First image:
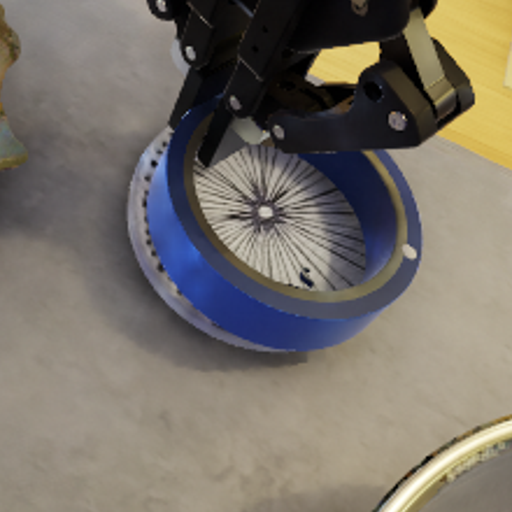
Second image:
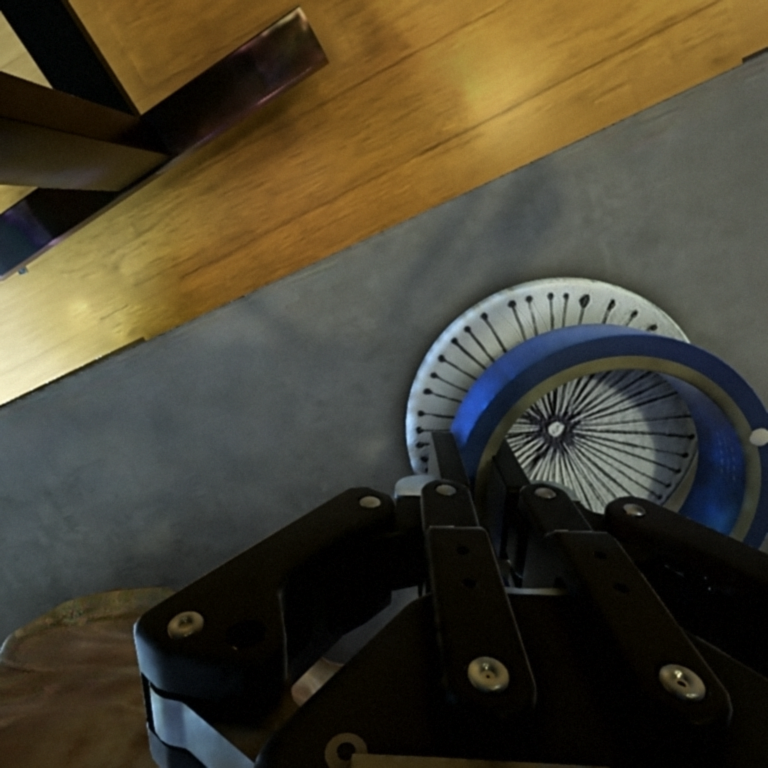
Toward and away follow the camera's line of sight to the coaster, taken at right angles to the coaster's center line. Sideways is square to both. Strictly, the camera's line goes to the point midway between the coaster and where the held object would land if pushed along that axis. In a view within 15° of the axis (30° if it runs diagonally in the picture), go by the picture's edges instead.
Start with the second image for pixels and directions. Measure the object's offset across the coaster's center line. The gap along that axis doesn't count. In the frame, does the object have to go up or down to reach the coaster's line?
It has to go up in the frame.

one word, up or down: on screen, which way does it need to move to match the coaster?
up

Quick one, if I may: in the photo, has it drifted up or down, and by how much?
Down, 8.0 mm

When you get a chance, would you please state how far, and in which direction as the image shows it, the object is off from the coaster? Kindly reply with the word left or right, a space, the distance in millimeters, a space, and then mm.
right 8.1 mm

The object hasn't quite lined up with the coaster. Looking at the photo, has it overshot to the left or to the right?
It has overshot to the right.

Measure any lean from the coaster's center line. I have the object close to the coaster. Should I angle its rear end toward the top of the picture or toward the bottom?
Bottom

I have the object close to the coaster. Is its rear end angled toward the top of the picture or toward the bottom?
Top

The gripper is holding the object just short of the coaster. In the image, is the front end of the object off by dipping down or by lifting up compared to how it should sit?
down
